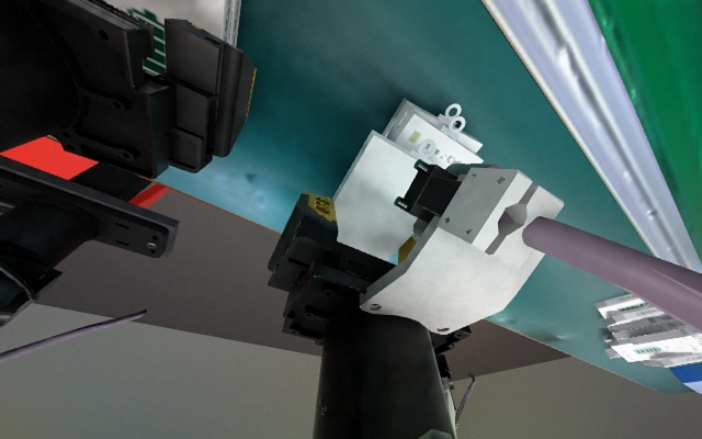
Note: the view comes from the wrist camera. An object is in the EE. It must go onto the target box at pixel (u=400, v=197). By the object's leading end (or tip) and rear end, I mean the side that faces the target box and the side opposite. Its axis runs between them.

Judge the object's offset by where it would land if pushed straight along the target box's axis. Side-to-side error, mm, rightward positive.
-31 mm
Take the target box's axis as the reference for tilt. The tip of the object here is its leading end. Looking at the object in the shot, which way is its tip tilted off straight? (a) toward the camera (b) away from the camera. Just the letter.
b
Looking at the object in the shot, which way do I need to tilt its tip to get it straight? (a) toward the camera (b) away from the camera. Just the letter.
a
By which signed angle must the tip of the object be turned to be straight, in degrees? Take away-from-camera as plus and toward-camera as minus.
-6°
